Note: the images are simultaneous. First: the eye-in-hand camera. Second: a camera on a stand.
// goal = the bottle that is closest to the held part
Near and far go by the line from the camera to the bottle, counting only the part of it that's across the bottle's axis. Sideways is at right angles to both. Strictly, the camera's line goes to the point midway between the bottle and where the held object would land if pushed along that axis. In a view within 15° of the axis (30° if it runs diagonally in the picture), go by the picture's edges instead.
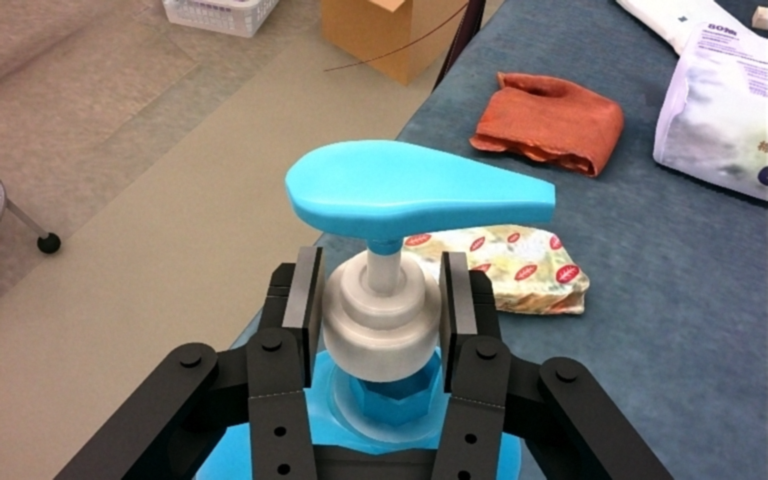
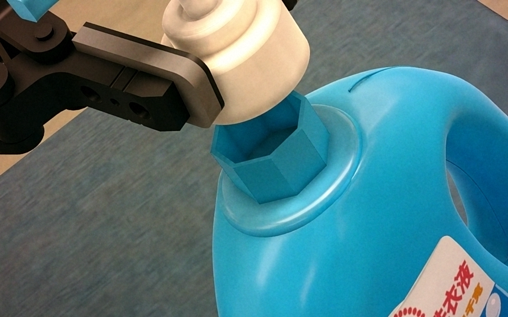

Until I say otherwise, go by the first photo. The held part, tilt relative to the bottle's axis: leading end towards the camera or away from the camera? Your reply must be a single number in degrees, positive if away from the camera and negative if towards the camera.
0.3
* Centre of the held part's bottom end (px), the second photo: [249, 74]
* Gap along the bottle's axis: 15 mm
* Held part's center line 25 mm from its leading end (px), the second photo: [204, 7]
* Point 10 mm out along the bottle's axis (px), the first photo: [397, 346]
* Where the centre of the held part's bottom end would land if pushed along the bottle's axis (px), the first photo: [379, 356]
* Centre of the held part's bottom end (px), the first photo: [380, 331]
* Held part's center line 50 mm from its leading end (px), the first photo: [385, 223]
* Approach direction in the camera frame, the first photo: [-0.04, 0.65, 0.76]
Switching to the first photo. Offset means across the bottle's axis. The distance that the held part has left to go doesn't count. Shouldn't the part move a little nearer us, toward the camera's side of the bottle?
Yes
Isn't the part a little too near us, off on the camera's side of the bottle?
No
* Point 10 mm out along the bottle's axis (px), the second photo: [240, 100]
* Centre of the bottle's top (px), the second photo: [257, 124]
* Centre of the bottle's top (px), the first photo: [395, 362]
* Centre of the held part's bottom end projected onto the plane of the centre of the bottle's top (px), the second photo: [273, 110]
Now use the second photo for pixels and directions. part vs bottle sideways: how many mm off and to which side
6 mm, right
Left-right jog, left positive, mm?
6 mm
